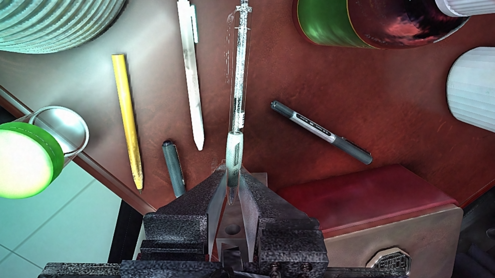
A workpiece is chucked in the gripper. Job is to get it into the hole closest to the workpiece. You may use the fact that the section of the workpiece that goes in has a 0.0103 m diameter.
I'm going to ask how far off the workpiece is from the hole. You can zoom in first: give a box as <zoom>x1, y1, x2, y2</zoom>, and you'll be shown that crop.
<zoom>190, 160, 300, 270</zoom>
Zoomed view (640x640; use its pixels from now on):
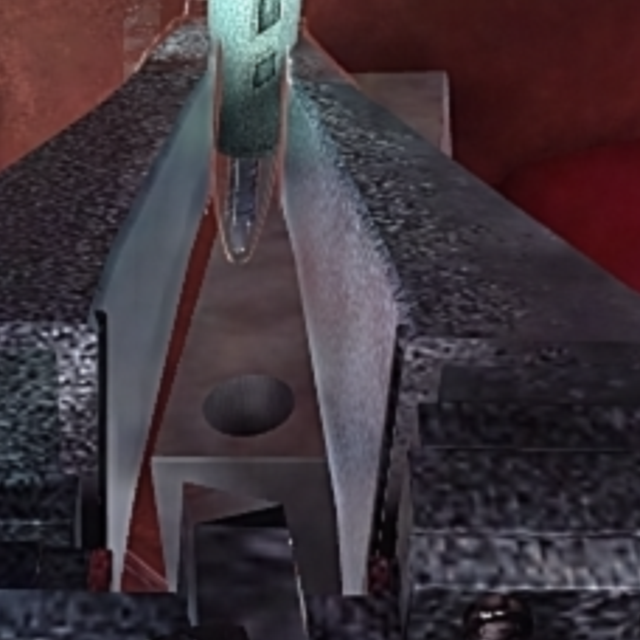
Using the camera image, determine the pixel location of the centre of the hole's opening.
x=248, y=404
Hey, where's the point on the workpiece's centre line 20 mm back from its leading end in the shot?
x=246, y=118
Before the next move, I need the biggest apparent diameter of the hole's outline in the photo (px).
93
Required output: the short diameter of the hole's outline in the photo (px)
61
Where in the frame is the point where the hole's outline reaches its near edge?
x=252, y=435
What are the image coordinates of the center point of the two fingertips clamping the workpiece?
x=250, y=48
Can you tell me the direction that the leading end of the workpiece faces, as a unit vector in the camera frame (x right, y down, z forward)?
[-0.08, 0.94, 0.34]
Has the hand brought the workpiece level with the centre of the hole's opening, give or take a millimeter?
No
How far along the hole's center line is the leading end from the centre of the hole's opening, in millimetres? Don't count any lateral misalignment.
20.5 mm
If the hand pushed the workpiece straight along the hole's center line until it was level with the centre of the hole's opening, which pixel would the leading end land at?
x=252, y=391
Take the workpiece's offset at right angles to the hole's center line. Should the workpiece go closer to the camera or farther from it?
Closer
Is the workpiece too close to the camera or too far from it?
Too far
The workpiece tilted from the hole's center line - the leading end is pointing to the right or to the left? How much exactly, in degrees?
9° left
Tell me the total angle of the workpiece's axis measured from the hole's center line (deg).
9
